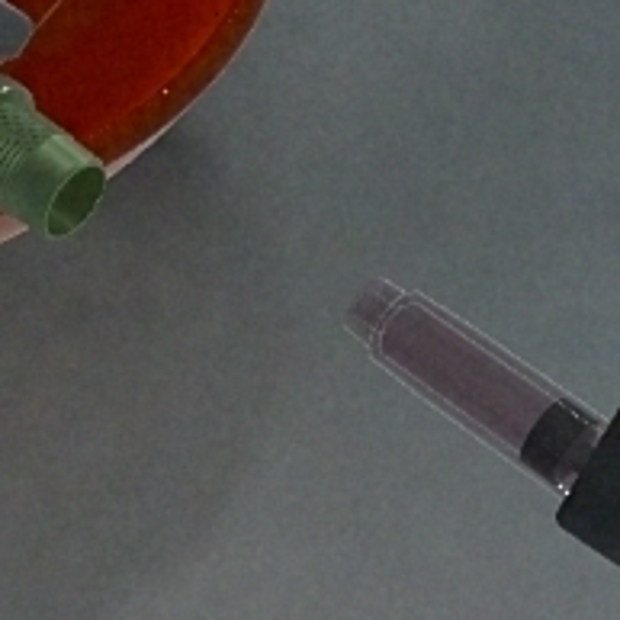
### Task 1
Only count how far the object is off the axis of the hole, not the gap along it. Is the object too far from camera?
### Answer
Yes
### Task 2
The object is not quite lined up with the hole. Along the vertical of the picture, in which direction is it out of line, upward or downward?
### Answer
Upward
